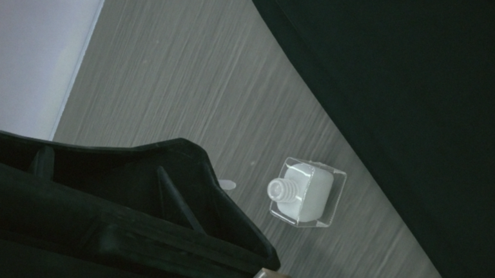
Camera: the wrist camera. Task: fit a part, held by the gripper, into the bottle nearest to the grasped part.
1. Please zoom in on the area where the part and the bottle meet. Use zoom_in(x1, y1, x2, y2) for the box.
zoom_in(200, 140, 300, 240)
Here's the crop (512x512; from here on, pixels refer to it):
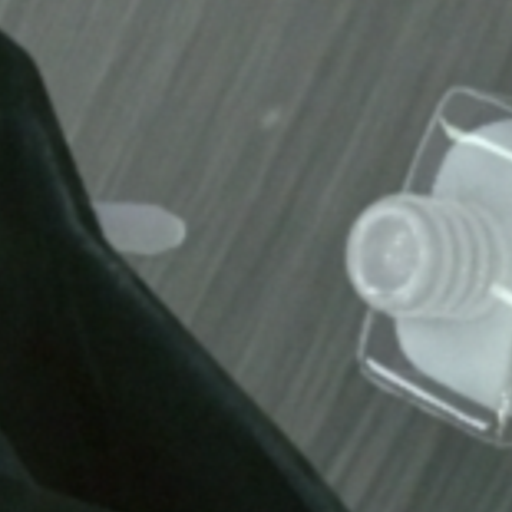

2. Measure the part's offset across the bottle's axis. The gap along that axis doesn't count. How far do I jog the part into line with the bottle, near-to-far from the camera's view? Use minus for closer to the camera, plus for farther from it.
-3.1 mm

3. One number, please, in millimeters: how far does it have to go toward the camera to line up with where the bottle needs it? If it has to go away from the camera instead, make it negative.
+3.1 mm

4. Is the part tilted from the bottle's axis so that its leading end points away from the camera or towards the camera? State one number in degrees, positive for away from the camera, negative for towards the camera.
3

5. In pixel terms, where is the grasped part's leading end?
(176, 231)

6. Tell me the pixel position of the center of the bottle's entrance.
(384, 253)

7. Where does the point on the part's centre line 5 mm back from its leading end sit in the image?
(138, 228)

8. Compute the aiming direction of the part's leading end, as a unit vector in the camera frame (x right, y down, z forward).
[0.64, 0.14, 0.76]

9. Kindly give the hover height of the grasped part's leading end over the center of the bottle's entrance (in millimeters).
25.2

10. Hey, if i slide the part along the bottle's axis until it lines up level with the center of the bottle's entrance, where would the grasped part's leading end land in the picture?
(360, 249)
